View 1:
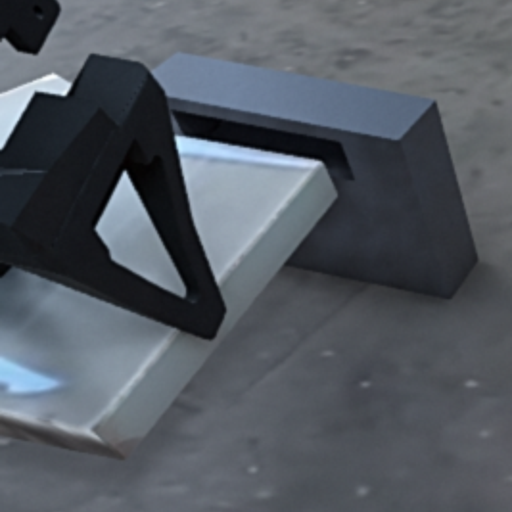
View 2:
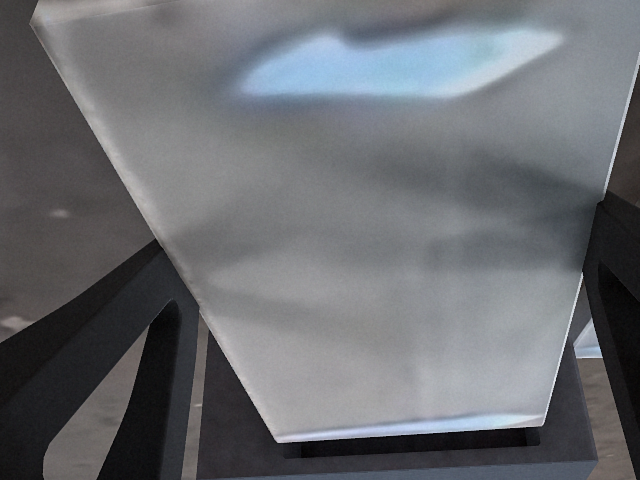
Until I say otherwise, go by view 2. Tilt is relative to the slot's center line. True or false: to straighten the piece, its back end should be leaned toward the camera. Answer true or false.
true
